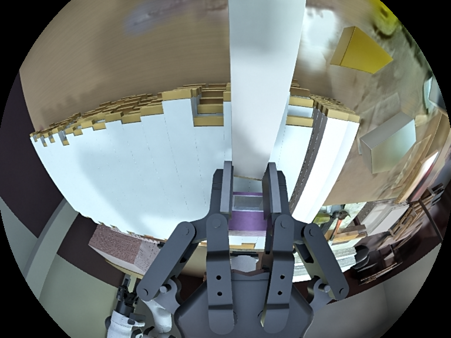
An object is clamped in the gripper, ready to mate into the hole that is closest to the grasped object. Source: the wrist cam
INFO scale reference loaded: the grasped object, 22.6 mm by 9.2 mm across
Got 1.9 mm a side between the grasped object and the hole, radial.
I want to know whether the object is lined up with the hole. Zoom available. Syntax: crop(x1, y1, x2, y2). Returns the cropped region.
crop(180, 100, 320, 240)
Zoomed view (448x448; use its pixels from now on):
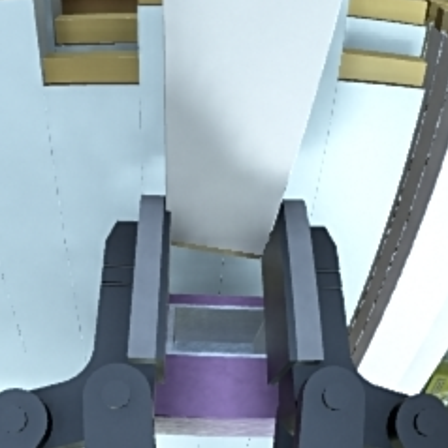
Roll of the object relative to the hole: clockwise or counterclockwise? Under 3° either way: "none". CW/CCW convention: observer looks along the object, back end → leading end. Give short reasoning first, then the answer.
Across its leading end, its midline runs from (169, 237) to (260, 251)
Matched to the hole, that would run from (168, 242) to (260, 246)
So it's rolled about 8° clockwise
Final answer: Clockwise
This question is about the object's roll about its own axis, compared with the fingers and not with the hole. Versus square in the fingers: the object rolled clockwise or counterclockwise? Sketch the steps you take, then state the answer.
Across its leading end, its midline runs from (169, 237) to (260, 251)
Square in the fingers, that would run from (168, 243) to (260, 245)
So it's rolled about 9° clockwise
Final answer: Clockwise
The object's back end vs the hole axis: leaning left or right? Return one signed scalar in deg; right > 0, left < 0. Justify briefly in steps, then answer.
Leading end at (214, 244)
50 mm back along its center line: (237, 96)
If it were straight, that would be at (235, 97)
The difference has a component of 2.1 px right
At about 6.16 px/mm, that's 2.1 / 6.16 = 0.3 mm
Its back end leans asin(0.3 / 50) = 0° that way
Final answer: 0
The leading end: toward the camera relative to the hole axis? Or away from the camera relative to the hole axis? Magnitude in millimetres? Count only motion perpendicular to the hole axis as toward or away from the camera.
Away, 13.6 mm
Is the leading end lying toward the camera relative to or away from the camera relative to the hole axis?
Away
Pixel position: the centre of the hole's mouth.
(222, 330)
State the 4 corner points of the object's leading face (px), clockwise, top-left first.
(171, 228), (261, 243), (259, 260), (167, 245)
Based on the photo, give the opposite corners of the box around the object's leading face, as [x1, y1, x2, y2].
[167, 228, 261, 260]
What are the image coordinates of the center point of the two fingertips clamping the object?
(220, 243)
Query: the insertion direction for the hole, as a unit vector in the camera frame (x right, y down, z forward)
[0.05, 0.52, 0.86]
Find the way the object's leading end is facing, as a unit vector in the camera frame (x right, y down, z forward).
[0.04, 0.52, 0.85]
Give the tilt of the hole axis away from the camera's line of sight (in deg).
19°
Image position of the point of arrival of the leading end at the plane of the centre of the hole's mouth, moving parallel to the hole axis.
(209, 281)
